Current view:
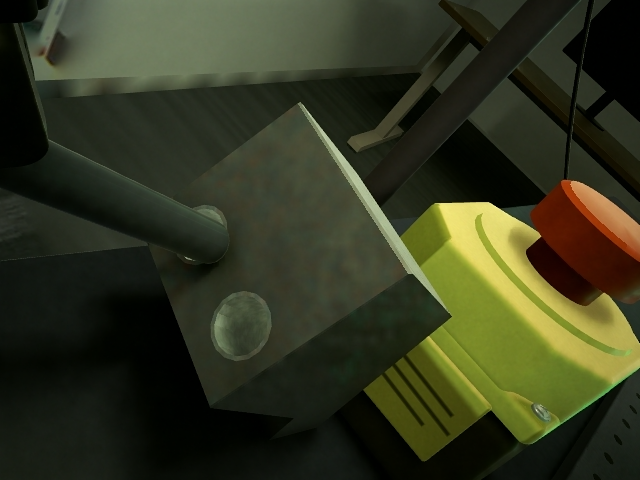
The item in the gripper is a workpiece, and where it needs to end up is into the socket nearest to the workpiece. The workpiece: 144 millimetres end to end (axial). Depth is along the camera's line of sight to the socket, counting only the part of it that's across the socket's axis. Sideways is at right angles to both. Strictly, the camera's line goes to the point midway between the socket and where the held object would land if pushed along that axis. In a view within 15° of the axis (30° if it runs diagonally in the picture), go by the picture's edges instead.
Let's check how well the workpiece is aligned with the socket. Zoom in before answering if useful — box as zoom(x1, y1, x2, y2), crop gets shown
zoom(80, 130, 280, 330)
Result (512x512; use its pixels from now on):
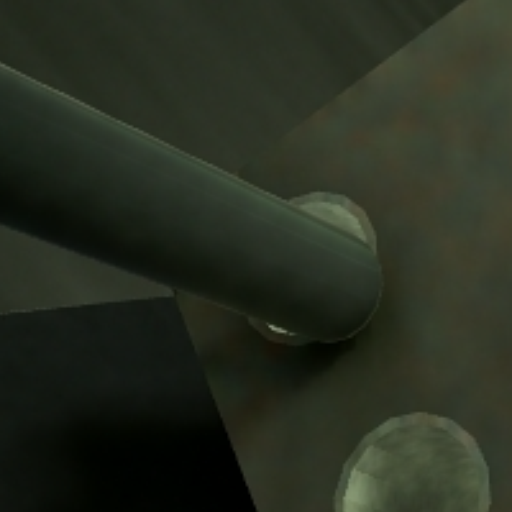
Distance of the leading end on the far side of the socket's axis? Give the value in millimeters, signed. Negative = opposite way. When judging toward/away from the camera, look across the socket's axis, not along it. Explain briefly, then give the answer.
Leading end at [346, 292], socket at [306, 267]
Gap along the axis ≈ 0.7 mm
Pushed straight in, it lands at [350, 294]
Its miss has a component of 51.3 px nearer to the camera
Scale that way ≈ 7.86 px/mm
Offset = 51.3 / 7.86 = 6.5 mm
=> -6.5
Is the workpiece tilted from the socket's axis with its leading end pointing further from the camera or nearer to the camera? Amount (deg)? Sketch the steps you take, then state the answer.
If it were straight, the workpiece would be seen about 39° from end-on
It's seen about 42° from end-on
Its back end leans 42 - 39 = 3° further from the camera, so its leading end points nearer to the camera
=> 3° nearer
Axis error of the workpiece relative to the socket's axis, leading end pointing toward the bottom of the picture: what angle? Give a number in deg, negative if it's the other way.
-5
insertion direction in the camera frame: [0.39, 0.32, 0.86]
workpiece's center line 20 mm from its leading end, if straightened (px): [219, 219]
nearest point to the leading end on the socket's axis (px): [302, 265]
